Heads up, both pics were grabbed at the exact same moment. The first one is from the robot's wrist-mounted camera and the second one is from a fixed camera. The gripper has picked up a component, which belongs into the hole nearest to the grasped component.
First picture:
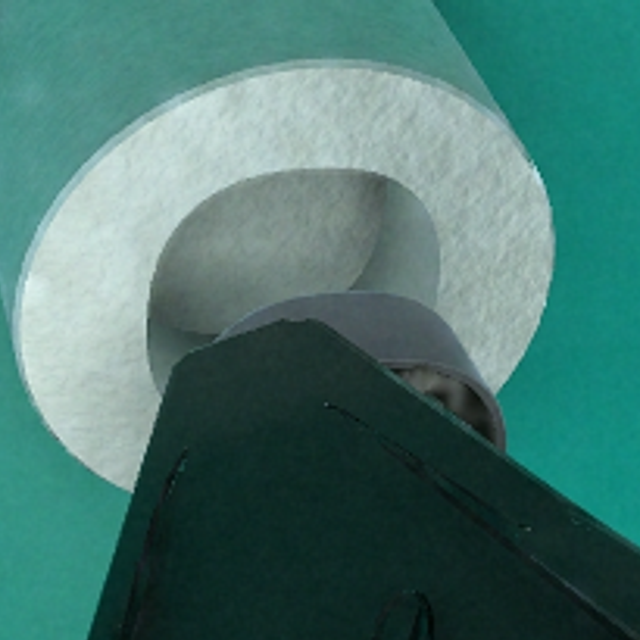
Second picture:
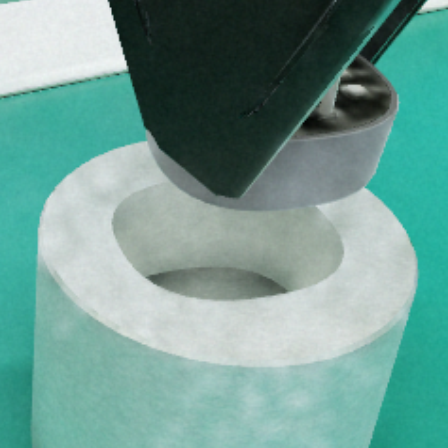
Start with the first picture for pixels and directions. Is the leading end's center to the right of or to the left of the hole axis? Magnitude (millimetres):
1.5 mm left
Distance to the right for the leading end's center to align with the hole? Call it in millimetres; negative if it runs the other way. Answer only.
1.5
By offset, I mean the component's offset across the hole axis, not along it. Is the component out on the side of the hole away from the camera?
Yes
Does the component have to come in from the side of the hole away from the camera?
Yes
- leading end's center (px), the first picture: x=319, y=416
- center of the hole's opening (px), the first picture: x=295, y=310
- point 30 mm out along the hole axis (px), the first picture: x=396, y=551
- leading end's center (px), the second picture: x=258, y=156
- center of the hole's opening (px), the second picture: x=226, y=233
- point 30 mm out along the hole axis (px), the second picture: x=262, y=13
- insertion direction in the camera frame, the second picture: [-0.04, 0.81, 0.59]
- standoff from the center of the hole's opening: 11.6 mm
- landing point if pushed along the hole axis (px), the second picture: x=244, y=234
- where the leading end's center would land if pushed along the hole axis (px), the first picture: x=284, y=331
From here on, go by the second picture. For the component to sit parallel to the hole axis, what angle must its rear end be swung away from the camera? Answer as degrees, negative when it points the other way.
1
